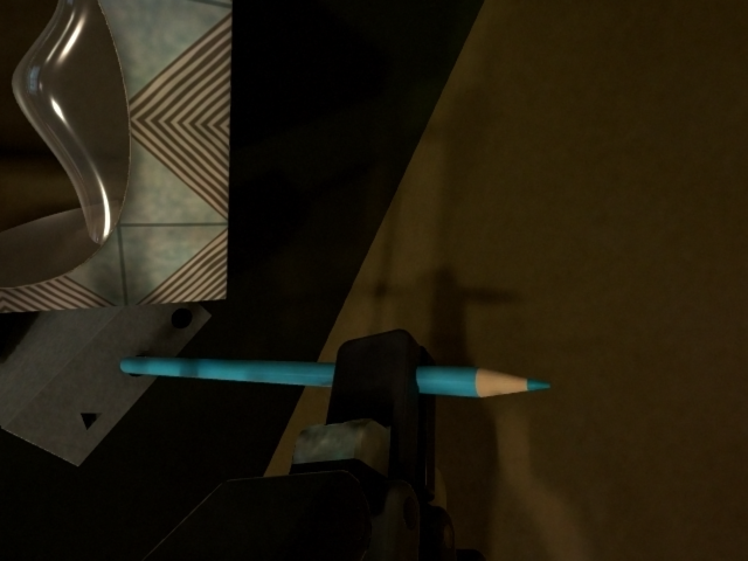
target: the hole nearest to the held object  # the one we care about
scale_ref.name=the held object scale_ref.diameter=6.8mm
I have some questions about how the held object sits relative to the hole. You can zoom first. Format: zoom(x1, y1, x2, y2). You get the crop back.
zoom(80, 320, 200, 440)
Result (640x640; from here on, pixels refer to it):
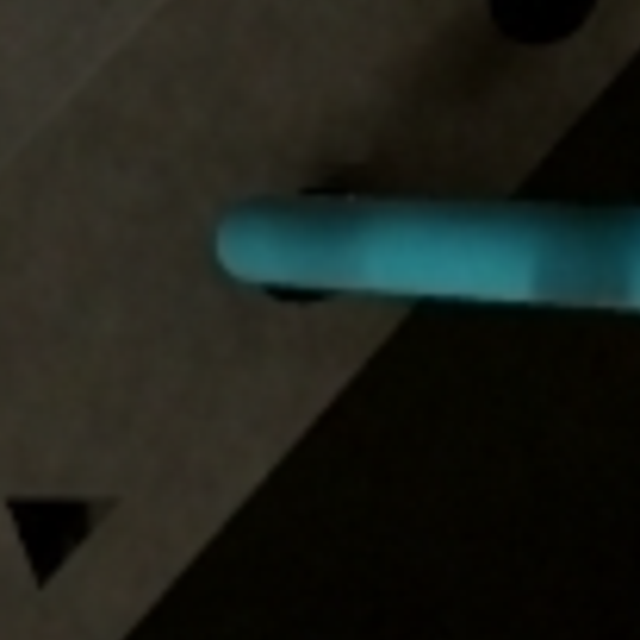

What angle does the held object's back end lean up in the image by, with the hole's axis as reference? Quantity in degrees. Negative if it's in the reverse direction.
11

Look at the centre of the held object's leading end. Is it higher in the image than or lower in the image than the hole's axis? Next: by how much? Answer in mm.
higher, 2.6 mm

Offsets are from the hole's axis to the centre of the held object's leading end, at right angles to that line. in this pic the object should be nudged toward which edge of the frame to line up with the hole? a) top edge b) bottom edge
b

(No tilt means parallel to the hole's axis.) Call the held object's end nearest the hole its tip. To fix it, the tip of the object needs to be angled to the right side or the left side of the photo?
It needs to be angled to the right side.

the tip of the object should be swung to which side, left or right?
right
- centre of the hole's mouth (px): (312, 245)
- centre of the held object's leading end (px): (253, 238)
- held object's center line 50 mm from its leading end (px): (635, 257)
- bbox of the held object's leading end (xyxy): [210, 194, 296, 282]
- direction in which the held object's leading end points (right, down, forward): [-0.82, 0.08, 0.57]
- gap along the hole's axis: 2.0 mm
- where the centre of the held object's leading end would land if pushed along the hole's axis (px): (245, 231)
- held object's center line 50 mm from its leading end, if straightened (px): (507, 450)
